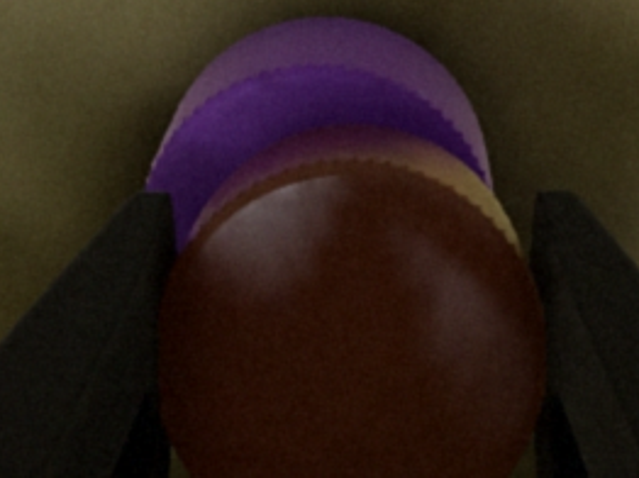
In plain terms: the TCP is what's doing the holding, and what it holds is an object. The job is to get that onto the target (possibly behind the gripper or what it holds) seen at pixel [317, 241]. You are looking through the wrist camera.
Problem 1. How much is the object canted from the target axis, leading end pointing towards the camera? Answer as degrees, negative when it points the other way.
-10
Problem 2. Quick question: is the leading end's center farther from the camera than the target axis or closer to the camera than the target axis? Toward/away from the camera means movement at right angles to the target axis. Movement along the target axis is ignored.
farther
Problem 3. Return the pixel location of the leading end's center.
(353, 296)
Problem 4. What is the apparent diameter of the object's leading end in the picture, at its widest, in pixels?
350 px
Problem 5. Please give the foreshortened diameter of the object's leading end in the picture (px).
345 px
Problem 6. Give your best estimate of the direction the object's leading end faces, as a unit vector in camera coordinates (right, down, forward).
[-0.01, 0.01, 1.00]
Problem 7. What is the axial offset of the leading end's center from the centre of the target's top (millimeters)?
3.2 mm
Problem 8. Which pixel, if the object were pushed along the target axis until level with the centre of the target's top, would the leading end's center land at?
(354, 280)
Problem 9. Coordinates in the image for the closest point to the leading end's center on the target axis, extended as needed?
(315, 256)
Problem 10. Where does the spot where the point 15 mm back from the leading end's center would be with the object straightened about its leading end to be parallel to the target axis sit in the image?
(347, 387)
